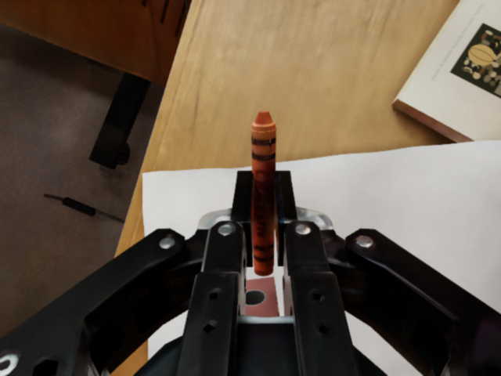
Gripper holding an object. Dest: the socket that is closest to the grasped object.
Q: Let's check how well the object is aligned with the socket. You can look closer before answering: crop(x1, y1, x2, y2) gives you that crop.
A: crop(210, 190, 350, 330)
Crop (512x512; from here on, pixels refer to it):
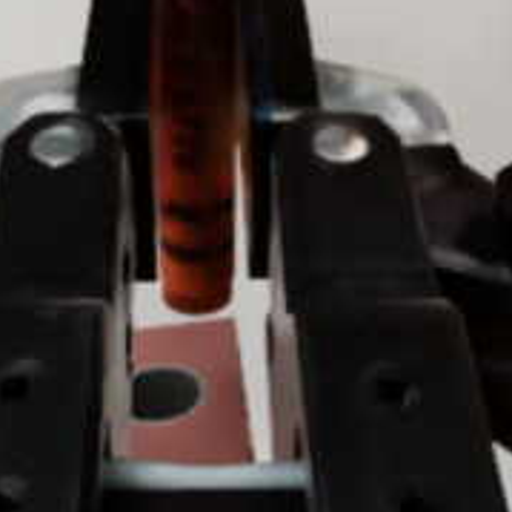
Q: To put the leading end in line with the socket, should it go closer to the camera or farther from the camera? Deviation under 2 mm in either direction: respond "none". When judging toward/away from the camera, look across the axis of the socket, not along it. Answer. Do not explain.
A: farther
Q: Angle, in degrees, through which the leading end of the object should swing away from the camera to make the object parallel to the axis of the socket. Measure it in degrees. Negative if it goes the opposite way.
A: -1.0
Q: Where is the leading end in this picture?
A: [197, 298]
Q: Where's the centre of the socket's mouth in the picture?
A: [158, 394]
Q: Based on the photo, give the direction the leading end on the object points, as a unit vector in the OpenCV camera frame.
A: [0.02, 0.89, 0.45]
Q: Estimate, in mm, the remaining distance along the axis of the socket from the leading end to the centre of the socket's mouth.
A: 19 mm
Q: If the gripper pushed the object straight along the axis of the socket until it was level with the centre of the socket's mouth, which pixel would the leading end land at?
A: [213, 401]
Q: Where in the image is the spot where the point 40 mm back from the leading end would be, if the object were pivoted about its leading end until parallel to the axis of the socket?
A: [157, 41]
